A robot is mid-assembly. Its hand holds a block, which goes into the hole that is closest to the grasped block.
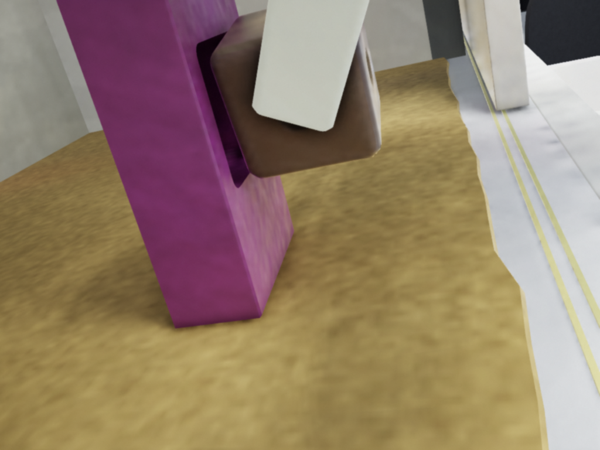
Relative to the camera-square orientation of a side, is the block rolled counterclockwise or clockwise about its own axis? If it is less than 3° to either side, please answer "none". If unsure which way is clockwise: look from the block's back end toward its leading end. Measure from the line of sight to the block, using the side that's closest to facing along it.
Counterclockwise
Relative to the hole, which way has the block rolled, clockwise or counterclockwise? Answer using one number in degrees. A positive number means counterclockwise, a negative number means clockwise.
10.7
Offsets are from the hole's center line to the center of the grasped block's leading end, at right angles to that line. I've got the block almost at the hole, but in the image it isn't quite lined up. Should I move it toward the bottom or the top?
bottom
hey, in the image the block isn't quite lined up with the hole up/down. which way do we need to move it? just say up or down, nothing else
down
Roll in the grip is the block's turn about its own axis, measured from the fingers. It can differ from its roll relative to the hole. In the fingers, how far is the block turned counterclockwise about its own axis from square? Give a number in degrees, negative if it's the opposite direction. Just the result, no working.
3.9
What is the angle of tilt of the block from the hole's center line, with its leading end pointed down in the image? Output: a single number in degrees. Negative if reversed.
0.8
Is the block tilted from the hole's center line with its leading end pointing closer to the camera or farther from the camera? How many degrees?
Farther, 0.1°
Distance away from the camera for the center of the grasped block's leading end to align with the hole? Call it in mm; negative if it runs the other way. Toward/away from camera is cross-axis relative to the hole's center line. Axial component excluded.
1
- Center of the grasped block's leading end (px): (240, 97)
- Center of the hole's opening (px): (234, 105)
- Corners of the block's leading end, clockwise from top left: (232, 17), (268, 127), (249, 182), (204, 58)
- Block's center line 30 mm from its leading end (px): (350, 72)
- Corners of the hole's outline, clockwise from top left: (193, 45), (233, 28), (265, 150), (236, 192)
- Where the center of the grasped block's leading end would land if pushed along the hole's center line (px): (232, 99)
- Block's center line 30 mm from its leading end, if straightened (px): (351, 74)
